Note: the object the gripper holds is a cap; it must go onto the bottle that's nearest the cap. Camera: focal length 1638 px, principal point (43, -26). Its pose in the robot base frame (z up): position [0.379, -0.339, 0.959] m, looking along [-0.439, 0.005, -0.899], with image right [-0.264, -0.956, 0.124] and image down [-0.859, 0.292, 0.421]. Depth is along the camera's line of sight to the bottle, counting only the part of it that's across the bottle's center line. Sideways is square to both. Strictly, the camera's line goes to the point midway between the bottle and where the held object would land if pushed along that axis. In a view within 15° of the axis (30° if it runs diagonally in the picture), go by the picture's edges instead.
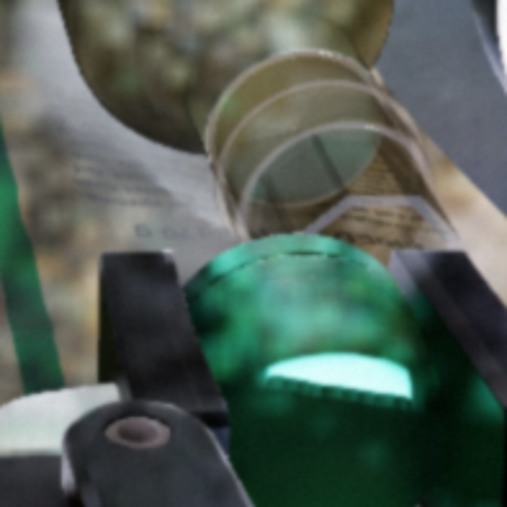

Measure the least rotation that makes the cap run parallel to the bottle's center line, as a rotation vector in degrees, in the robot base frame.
[4, -1, 0]
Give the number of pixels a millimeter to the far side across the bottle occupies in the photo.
7.3
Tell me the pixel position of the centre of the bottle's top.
(369, 271)
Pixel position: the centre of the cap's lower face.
(285, 335)
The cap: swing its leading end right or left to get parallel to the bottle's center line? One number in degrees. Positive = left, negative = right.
4
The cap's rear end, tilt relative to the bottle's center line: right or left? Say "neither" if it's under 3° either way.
left
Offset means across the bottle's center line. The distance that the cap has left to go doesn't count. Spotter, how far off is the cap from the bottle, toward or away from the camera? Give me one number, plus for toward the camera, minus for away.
+7 mm
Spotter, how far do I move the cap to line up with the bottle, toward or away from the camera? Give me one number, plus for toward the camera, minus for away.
-7 mm
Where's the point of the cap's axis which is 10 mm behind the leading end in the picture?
(303, 400)
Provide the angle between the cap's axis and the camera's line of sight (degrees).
39
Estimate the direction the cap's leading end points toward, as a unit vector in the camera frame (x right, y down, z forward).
[-0.05, -0.43, 0.90]
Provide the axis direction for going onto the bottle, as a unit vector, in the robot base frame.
[0.00, 0.00, -1.00]
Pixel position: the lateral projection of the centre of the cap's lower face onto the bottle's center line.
(404, 337)
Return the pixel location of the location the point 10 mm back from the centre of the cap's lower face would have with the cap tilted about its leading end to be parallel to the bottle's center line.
(311, 400)
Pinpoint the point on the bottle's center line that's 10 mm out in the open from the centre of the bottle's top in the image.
(399, 328)
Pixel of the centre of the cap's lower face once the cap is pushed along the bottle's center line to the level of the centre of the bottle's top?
(257, 269)
